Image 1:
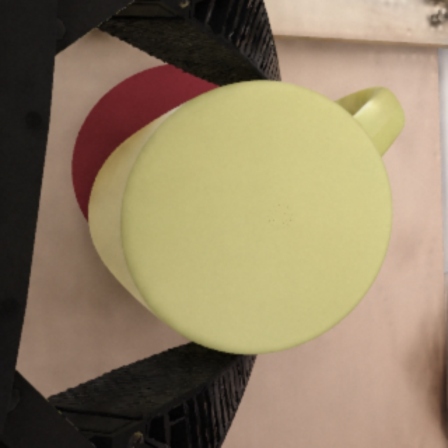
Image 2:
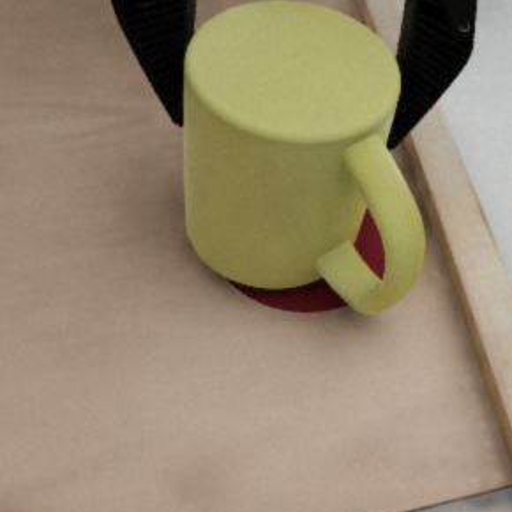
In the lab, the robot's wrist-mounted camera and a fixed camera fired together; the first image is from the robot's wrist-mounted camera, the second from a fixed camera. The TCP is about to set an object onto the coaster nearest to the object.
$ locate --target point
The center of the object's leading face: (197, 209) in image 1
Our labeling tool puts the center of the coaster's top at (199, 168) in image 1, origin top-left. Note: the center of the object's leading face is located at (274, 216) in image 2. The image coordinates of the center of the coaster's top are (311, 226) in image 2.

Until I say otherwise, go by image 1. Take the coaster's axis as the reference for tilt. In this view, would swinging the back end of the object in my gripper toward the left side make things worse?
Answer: No

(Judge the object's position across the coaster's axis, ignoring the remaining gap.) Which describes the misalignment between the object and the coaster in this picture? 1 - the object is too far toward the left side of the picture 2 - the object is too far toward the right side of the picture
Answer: 1

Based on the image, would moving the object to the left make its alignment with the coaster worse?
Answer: Yes

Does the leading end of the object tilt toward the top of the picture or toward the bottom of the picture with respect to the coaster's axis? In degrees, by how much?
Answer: 6° down

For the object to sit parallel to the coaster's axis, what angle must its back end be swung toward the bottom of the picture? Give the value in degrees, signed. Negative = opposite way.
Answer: +6

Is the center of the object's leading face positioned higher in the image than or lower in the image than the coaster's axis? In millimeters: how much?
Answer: 17 mm lower

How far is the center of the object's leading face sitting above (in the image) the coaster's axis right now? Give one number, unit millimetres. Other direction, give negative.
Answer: -17
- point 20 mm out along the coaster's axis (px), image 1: (209, 172)
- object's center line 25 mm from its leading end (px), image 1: (213, 211)
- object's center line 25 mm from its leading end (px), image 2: (279, 181)
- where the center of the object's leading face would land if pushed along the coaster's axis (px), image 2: (275, 226)
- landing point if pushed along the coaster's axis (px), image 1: (194, 206)
